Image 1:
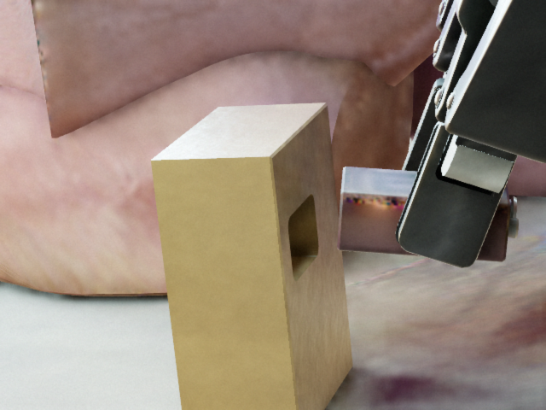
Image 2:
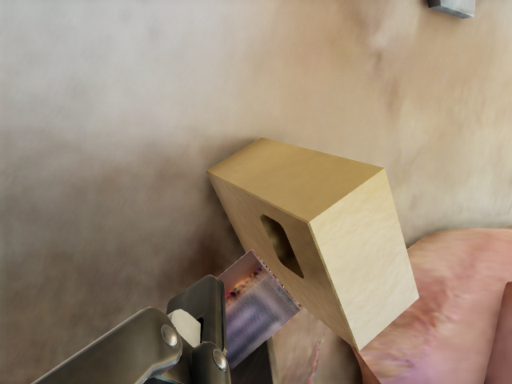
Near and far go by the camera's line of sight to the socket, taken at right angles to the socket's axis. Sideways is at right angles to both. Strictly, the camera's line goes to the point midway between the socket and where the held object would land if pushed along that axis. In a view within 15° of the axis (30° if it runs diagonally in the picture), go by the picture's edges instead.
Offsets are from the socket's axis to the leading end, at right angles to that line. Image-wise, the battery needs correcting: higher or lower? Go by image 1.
Lower

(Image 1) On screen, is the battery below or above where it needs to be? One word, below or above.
above

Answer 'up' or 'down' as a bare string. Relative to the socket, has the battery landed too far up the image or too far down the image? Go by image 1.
up

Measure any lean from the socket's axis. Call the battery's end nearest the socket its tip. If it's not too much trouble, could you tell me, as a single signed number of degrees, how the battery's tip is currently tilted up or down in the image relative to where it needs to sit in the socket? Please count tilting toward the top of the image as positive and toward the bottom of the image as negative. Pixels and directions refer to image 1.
+5.2°

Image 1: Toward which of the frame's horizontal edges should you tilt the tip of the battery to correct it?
Toward the bottom edge

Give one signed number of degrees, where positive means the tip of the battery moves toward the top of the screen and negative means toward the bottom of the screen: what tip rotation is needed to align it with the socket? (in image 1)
-5.2

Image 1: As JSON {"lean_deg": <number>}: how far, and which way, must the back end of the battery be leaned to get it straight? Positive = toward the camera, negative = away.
{"lean_deg": 14.5}

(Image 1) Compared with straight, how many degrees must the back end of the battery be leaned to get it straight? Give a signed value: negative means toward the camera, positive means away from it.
-14.5°

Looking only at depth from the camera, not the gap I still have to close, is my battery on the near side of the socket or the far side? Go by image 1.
It's on the far side.

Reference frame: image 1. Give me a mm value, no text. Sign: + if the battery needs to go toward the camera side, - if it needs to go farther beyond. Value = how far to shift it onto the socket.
4.5
